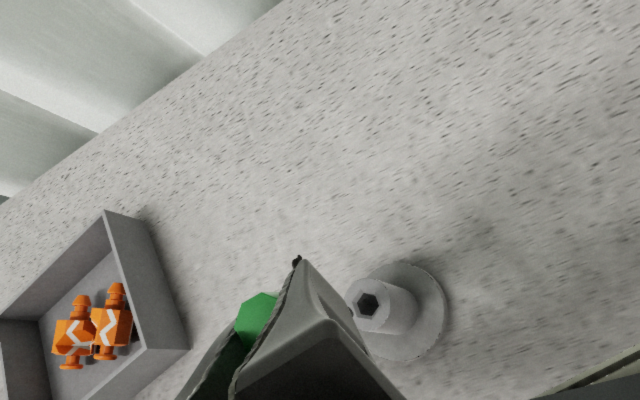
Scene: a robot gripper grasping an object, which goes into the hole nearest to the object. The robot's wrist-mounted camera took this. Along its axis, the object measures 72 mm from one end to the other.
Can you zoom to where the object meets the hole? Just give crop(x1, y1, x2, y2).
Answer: crop(320, 270, 420, 370)
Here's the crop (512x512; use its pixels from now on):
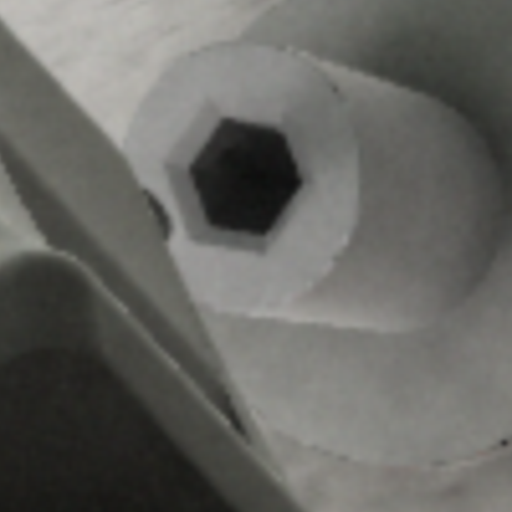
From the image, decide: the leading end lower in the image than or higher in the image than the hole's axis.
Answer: lower
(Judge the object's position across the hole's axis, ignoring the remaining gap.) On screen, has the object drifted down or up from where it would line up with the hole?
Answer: Down
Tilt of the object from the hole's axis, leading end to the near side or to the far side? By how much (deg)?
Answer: Can't tell exactly from this view: probably between 16.0° to the near side and 17.0° to the far side. I'd look again from closer, or from another side.
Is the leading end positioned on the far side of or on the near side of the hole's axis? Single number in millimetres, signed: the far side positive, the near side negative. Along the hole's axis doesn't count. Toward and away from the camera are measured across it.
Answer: -0.6
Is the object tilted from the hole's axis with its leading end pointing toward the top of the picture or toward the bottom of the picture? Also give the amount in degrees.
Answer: Hard to tell from this view: somewhere between 31.0° up and 2.0° down. I'd look again from closer, or from another side.
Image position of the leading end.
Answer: [153, 226]
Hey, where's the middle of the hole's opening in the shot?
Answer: [237, 173]
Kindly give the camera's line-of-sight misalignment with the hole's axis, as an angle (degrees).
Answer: 25.3
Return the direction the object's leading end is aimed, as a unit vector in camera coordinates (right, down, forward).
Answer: [0.37, 0.17, 0.91]
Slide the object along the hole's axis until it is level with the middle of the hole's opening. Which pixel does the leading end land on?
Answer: [233, 240]
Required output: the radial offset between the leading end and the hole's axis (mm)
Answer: 5.3
